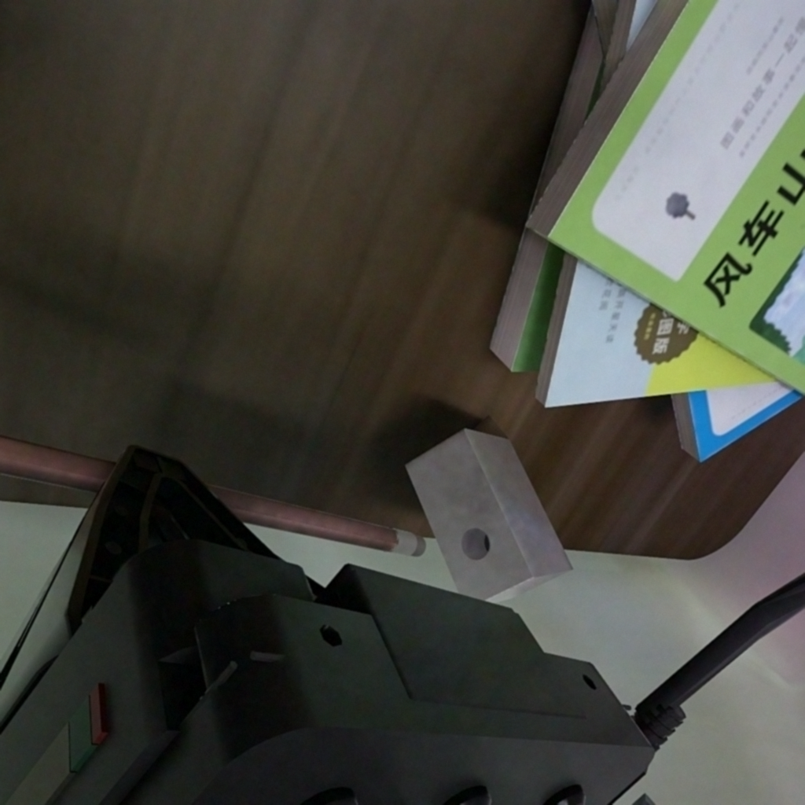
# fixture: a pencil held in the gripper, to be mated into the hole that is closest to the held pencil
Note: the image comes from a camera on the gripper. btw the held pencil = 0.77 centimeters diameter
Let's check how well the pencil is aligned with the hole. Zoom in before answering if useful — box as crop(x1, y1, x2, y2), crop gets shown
crop(350, 440, 540, 630)
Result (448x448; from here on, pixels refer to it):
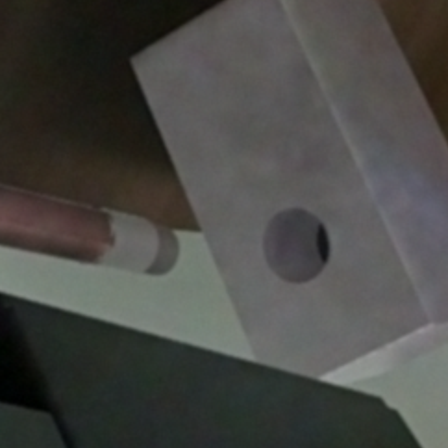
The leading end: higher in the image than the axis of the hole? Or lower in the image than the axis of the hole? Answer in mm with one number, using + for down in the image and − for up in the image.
-0.6
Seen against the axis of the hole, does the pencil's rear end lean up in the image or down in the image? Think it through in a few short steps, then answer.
Leading end at [163, 251]
30 mm back along its center line: [16, 218]
If it were straight, that would be at [41, 261]
The difference has a component of 44.3 px up in the image
At about 8.2 px/mm, that's 44.3 / 8.2 = 5.4 mm
Its rear end leans asin(5.4 / 30) = 10° that way, so its leading end points down in the image
=> Up
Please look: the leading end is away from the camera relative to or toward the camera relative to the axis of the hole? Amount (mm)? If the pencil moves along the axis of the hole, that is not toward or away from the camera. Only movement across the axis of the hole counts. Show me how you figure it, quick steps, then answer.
Leading end at [163, 251], hole at [295, 245]
Gap along the axis ≈ 31.6 mm
Pushed straight in, it lands at [265, 244]
Its miss has a component of 30.0 px away from the camera
Scale that way ≈ 5.78 px/mm
Offset = 30.0 / 5.78 = 5.2 mm
=> Away, 5.2 mm
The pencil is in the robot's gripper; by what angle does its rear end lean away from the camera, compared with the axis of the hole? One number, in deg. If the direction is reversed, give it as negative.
+8
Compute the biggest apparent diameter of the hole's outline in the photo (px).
76 px
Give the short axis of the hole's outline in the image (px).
66 px
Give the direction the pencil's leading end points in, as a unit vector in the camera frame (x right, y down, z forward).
[0.64, 0.29, 0.71]
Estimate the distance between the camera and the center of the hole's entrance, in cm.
24.9 cm
